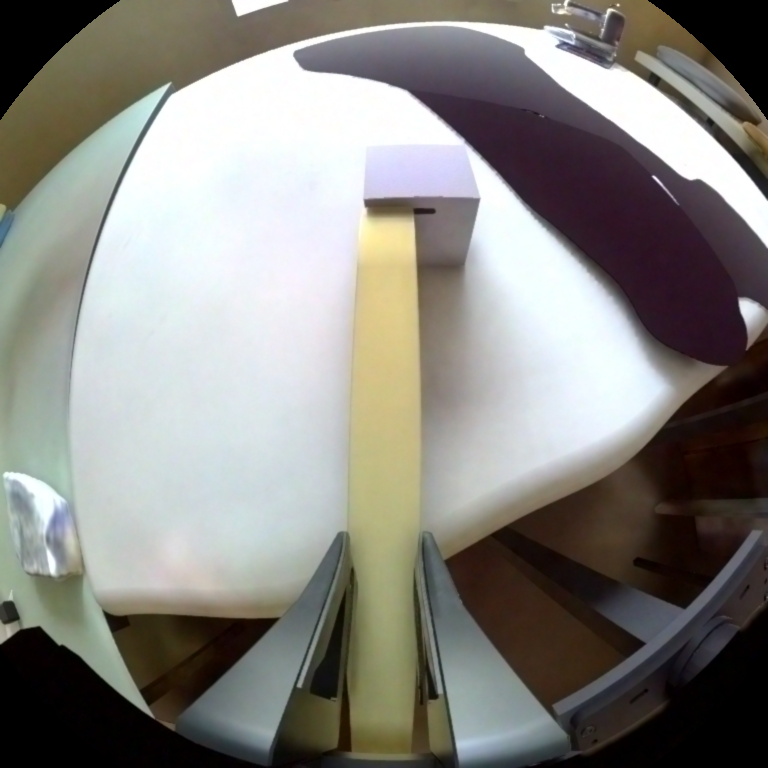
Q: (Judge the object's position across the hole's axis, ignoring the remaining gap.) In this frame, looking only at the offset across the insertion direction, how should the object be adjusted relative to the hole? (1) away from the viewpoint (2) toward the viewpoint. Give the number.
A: 1
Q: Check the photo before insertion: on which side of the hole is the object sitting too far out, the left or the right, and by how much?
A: The left, 10.9 mm
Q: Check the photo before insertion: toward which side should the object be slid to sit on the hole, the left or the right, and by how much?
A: The right, 10.9 mm
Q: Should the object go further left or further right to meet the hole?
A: right
